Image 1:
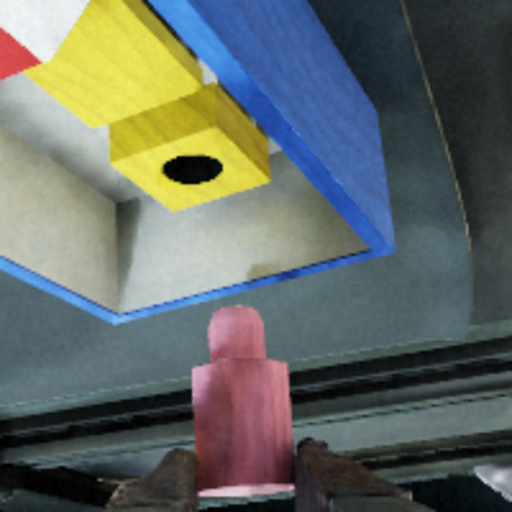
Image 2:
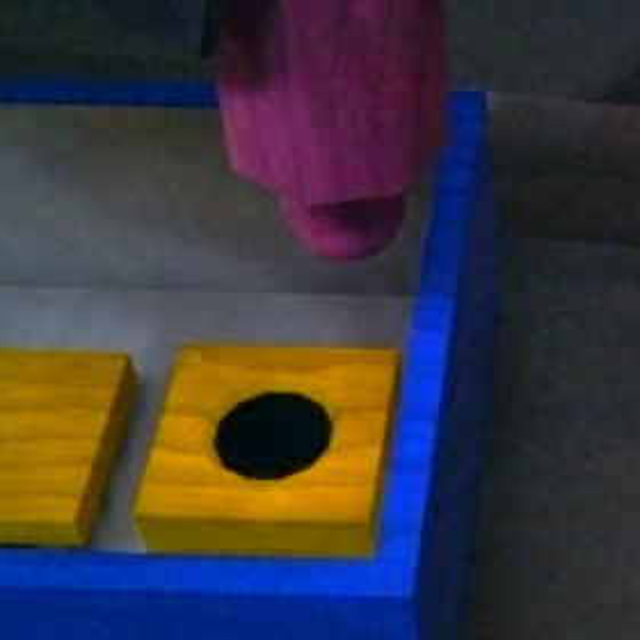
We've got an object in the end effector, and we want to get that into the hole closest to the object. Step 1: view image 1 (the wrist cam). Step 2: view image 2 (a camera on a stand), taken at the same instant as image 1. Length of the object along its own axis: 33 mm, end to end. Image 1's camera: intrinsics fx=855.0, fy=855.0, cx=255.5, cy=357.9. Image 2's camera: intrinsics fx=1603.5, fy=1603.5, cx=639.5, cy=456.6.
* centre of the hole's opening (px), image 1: (192, 173)
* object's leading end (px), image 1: (234, 311)
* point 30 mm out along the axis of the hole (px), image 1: (202, 326)
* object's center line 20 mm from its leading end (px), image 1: (241, 418)
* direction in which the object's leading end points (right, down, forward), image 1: [-0.07, -0.97, 0.25]
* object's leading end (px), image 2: (348, 230)
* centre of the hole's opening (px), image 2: (271, 428)
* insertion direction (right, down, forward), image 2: [-0.01, 0.64, 0.77]
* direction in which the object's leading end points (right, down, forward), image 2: [-0.06, 0.61, 0.79]
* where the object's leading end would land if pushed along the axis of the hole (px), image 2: (381, 419)
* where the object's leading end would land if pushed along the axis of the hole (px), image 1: (226, 194)

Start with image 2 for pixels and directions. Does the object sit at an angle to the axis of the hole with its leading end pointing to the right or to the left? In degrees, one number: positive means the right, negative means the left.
-2.2

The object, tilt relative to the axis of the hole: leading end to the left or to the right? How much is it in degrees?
left, 2.2°

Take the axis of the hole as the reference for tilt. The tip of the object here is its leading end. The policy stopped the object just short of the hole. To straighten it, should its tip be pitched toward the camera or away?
Its tip should be pitched toward the camera.

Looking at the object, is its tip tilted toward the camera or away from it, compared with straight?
away

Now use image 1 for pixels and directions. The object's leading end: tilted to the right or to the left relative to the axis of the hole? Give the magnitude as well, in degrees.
right, 0.4°
